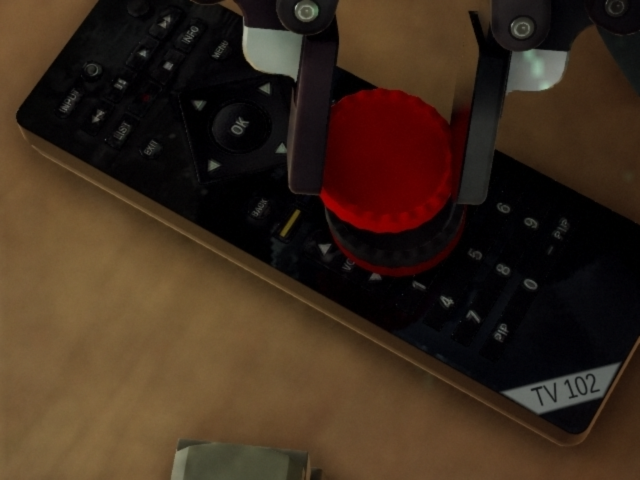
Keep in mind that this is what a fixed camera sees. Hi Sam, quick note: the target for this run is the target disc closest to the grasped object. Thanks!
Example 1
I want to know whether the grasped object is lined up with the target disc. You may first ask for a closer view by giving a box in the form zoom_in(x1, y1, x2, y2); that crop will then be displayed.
zoom_in(270, 70, 530, 330)
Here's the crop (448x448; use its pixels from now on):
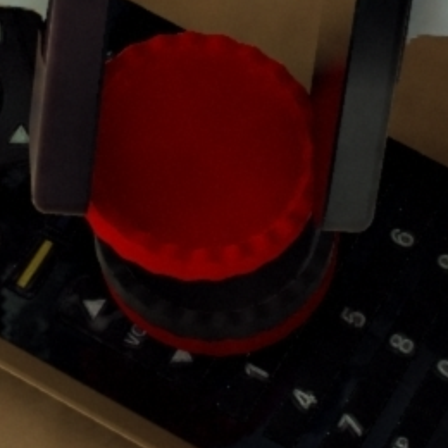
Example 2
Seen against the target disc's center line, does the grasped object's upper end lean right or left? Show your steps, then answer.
Lower end at [193, 165]
10 mm back along its center line: [204, 132]
If it were straight, that would be at [194, 133]
The difference has a component of 9.9 px right
At about 7.91 px/mm, that's 9.9 / 7.91 = 1.3 mm
Its upper end leans asin(1.3 / 10) = 7° that way, so its lower end points left
So: right
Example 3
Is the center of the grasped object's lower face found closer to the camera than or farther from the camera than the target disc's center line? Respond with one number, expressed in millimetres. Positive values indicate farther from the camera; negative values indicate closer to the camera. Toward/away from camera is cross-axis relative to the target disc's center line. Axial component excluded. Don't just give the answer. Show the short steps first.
Lower end at [193, 165], target disc at [214, 212]
Gap along the axis ≈ 17.5 mm
Pushed straight on, it lands at [191, 219]
Its miss has a component of 7.6 px closer to the camera
Scale that way ≈ 6.78 px/mm
Offset = 7.6 / 6.78 = 1.1 mm
So: -1.1
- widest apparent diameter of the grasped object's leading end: 254 px
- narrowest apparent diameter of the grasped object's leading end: 227 px
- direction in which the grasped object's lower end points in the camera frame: [-0.10, 0.38, 0.92]
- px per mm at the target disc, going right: 7.4
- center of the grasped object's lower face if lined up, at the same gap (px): [217, 158]
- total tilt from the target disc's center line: 7°
